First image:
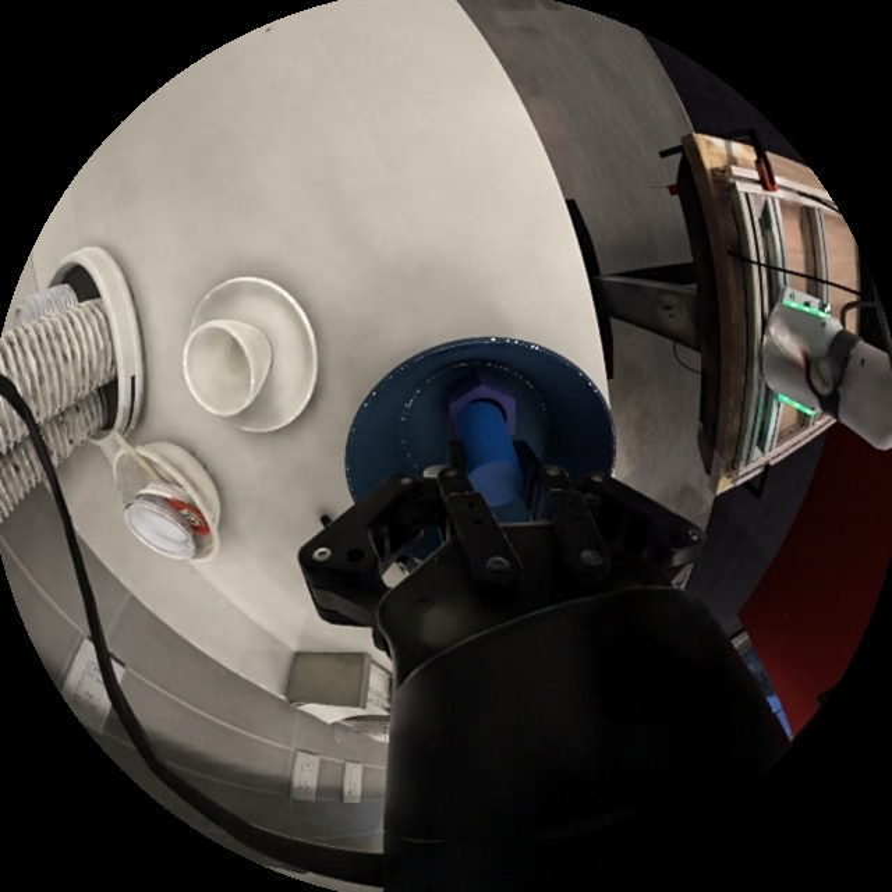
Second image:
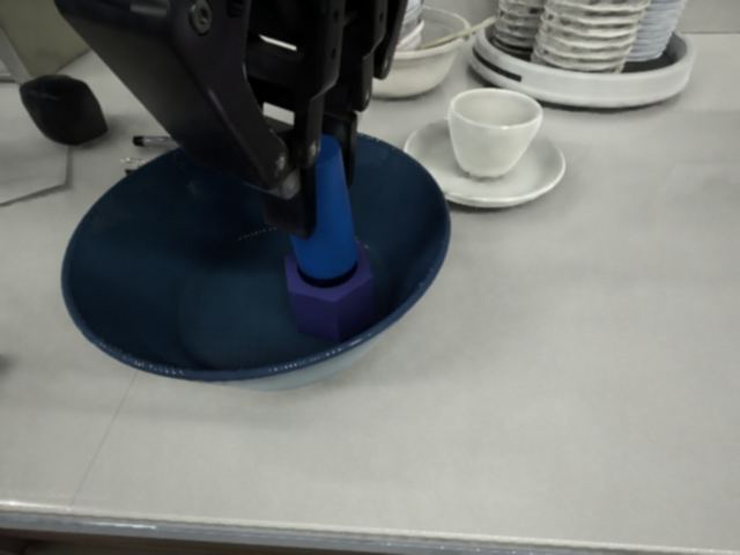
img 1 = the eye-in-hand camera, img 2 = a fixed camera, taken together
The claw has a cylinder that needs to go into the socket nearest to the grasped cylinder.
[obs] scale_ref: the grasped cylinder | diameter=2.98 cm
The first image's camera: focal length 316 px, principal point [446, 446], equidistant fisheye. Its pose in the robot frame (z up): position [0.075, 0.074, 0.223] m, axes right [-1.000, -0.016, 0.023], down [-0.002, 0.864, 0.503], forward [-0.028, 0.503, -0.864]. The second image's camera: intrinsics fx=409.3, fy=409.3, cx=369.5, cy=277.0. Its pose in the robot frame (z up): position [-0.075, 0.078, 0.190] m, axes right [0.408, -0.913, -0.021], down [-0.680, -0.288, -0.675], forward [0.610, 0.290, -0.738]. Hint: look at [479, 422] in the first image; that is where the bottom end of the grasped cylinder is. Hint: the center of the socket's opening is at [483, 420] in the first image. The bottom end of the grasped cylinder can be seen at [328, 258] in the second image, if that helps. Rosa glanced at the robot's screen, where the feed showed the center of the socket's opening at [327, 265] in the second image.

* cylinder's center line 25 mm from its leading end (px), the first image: [484, 444]
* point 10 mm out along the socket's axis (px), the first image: [485, 427]
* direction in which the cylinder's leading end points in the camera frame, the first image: [-0.03, -0.57, 0.82]
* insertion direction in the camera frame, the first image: [-0.02, -0.50, 0.86]
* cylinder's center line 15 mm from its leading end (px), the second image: [323, 235]
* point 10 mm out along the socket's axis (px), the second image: [325, 250]
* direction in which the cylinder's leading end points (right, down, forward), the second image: [0.10, 0.69, 0.71]
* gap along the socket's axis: 0.2 cm
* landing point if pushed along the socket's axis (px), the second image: [328, 261]
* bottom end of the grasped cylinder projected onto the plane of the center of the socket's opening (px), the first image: [479, 420]

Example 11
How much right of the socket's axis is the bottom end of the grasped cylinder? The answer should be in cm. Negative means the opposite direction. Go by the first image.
-0.3

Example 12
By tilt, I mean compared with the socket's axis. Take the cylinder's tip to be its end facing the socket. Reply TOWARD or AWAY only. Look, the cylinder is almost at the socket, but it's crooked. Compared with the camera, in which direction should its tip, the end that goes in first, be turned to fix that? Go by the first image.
AWAY

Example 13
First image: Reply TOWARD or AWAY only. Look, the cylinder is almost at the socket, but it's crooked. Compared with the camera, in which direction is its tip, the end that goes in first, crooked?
TOWARD
